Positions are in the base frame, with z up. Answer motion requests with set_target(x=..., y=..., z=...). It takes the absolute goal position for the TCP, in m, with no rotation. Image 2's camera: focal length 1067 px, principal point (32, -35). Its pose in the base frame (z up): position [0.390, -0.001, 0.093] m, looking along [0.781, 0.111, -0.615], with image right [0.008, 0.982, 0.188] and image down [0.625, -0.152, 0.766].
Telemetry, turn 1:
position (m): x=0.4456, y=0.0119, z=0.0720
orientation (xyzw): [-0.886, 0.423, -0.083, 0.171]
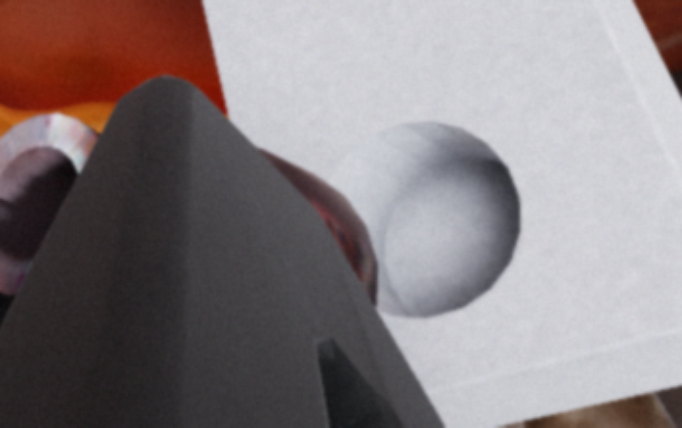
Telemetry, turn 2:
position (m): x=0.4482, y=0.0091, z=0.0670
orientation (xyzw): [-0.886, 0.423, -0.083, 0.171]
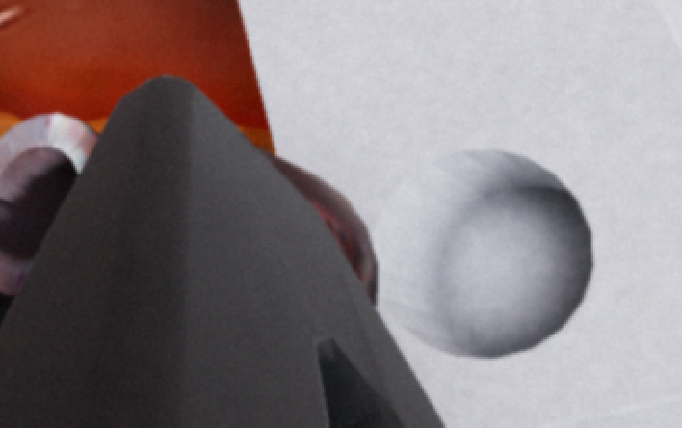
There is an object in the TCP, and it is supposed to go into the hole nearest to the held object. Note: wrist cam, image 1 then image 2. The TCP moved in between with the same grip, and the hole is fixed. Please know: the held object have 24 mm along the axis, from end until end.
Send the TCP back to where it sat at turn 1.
set_target(x=0.4456, y=0.0119, z=0.0720)
